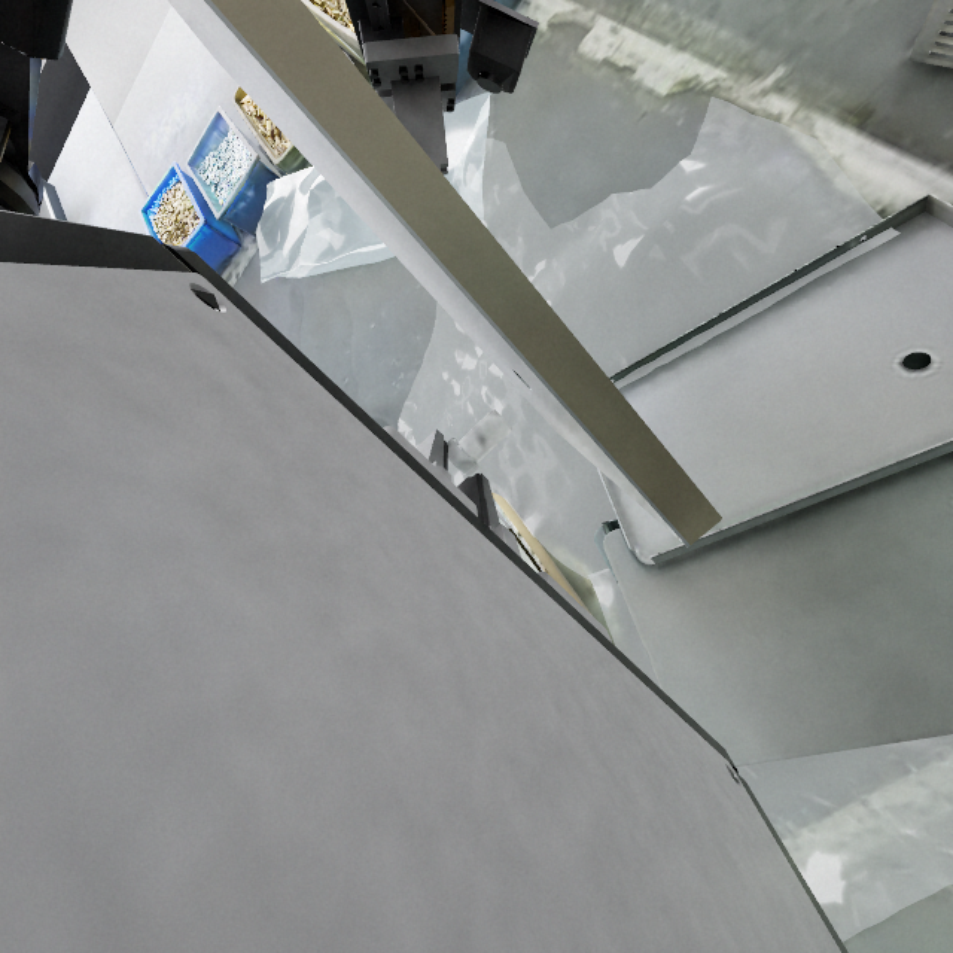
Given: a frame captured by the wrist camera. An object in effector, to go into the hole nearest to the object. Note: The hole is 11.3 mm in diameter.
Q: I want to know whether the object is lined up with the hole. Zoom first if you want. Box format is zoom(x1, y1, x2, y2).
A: zoom(430, 340, 580, 490)
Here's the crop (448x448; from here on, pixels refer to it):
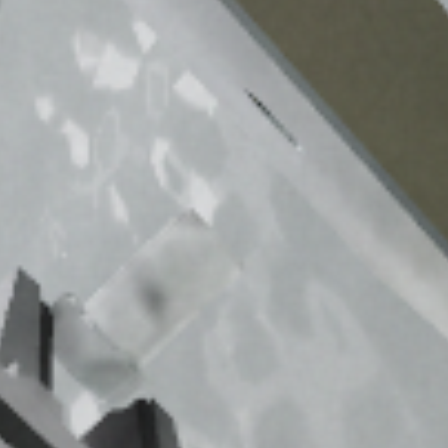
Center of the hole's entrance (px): [276, 121]
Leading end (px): [218, 235]
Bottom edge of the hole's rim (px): [306, 154]
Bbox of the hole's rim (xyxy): [245, 88, 306, 154]
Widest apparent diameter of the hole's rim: 90 px
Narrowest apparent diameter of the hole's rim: 6 px
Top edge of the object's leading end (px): [188, 204]
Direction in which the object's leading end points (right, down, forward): [0.72, -0.68, -0.12]
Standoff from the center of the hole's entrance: 15.0 mm
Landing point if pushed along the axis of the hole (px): [305, 151]
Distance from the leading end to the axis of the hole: 5.9 mm
